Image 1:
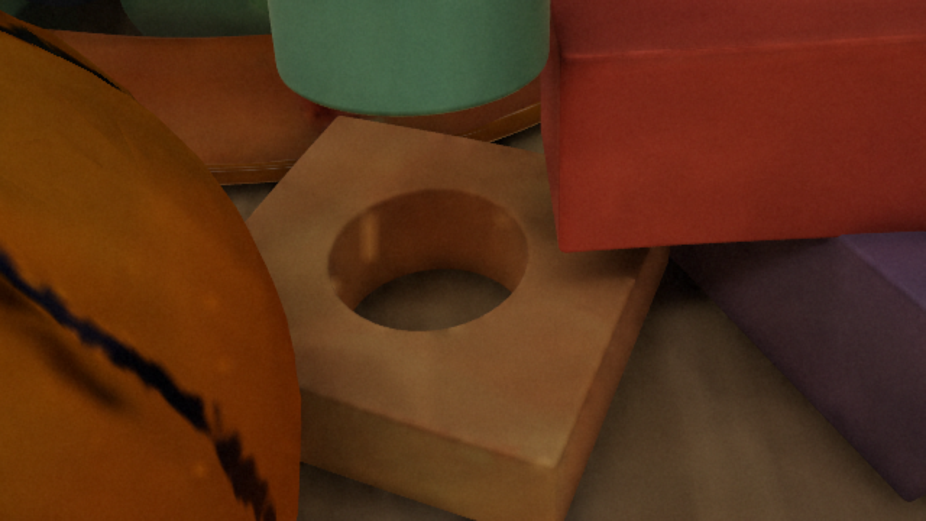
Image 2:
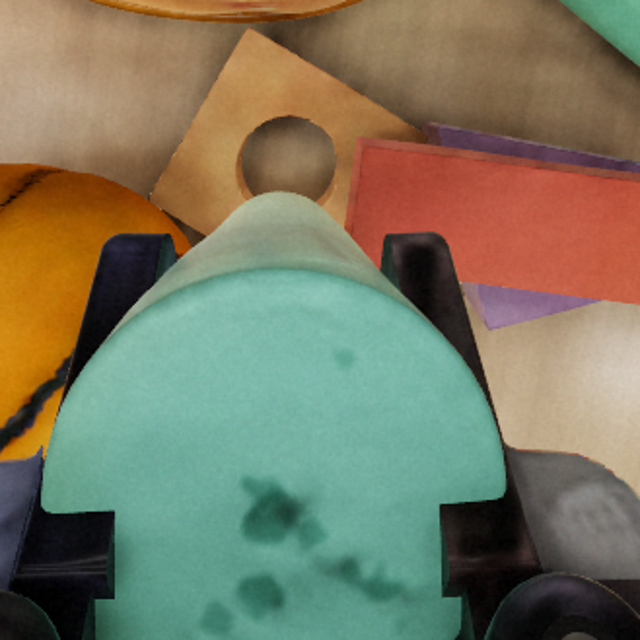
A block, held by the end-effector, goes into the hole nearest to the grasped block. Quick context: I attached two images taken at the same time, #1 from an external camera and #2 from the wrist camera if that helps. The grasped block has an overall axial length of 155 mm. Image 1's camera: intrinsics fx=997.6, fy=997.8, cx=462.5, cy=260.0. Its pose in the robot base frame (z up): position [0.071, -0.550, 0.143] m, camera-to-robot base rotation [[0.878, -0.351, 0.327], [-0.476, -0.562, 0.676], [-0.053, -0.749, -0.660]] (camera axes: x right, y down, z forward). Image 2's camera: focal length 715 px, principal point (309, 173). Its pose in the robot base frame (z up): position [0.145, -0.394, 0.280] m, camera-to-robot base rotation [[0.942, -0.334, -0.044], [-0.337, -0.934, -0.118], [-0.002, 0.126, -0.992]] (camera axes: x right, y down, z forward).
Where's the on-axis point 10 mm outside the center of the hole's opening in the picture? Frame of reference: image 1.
(425, 213)
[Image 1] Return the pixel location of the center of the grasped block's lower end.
(413, 59)
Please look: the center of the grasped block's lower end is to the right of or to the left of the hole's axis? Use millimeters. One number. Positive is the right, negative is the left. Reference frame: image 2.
-0.8
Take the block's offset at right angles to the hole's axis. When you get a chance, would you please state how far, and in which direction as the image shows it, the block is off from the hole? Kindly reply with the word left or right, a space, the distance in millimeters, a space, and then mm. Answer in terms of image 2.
left 0.8 mm
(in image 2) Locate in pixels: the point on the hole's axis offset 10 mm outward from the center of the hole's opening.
(287, 173)
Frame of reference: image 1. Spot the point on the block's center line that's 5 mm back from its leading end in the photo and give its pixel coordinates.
(411, 24)
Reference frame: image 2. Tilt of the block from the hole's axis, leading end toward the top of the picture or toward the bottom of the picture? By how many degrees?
down, 6.7 degrees
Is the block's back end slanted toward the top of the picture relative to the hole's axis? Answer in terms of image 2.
yes
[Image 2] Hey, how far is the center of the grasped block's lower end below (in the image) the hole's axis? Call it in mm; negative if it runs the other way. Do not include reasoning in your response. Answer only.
18.9
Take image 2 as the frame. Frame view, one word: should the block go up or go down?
up
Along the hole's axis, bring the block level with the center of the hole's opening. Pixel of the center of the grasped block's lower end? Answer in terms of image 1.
(439, 326)
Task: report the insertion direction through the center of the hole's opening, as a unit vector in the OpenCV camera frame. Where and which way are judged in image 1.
[0.05, 0.75, 0.66]
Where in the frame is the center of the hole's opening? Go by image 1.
(429, 255)
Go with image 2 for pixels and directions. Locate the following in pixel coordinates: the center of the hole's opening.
(288, 169)
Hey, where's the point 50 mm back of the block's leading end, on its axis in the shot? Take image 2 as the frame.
(279, 281)
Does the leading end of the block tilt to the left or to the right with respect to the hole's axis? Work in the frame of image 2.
left
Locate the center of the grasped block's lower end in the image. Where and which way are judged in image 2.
(280, 254)
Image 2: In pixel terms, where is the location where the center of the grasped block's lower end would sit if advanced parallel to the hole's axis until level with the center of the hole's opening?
(286, 220)
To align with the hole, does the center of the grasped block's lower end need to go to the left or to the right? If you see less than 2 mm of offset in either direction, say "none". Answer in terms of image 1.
none
